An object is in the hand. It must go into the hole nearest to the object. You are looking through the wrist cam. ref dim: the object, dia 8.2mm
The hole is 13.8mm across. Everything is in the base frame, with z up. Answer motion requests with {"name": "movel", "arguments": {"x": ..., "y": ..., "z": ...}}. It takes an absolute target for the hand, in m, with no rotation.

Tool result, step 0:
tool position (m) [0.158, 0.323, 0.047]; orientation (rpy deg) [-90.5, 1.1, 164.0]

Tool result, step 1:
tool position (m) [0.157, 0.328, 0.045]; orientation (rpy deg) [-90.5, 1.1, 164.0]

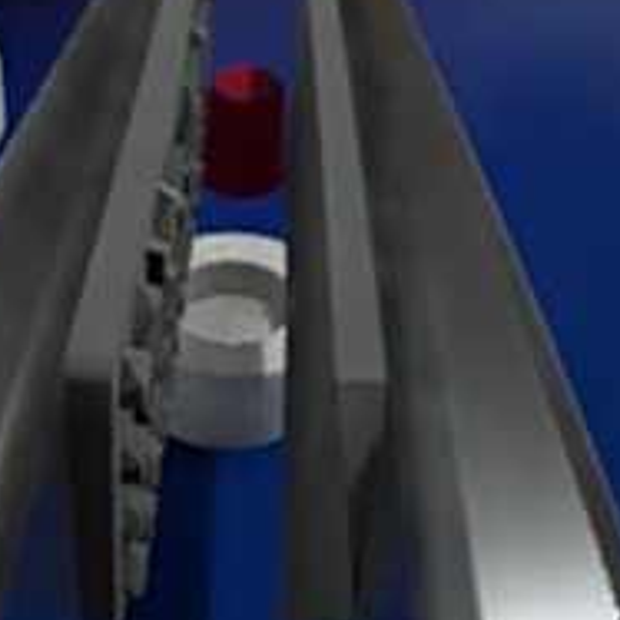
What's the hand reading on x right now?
0.157 m
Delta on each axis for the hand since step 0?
[-0.001, 0.005, -0.002]
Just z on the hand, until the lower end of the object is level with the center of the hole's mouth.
{"name": "movel", "arguments": {"x": 0.157, "y": 0.328, "z": 0.022}}
